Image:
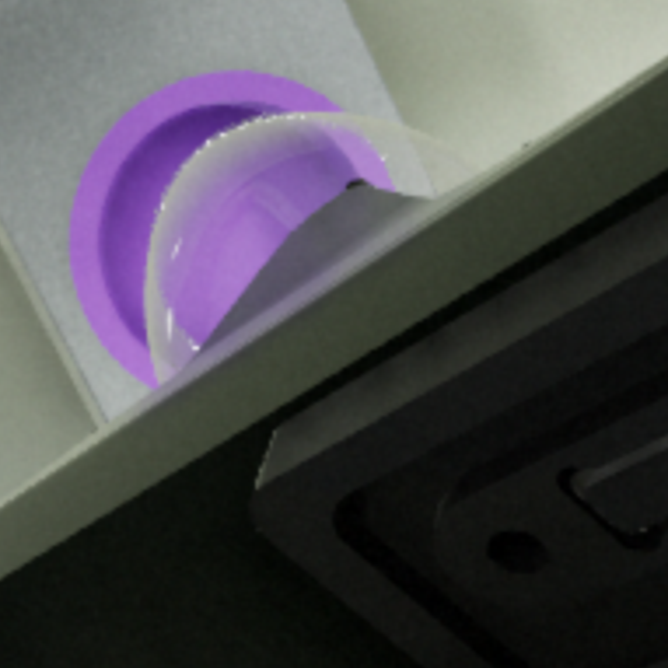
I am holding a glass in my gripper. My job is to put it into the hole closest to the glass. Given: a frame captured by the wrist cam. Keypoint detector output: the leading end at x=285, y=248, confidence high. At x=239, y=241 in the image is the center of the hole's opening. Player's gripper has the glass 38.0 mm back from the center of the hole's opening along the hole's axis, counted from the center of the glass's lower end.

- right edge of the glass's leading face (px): x=418, y=248
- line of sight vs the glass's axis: 18°
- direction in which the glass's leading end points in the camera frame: [-0.18, -0.25, 0.95]
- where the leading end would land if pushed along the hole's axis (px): x=238, y=241

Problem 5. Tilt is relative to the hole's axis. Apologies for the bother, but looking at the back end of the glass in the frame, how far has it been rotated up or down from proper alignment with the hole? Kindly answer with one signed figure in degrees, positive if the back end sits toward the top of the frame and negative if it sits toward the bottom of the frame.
-12°

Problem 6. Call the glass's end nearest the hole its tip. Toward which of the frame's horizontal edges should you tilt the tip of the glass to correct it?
Toward the bottom edge
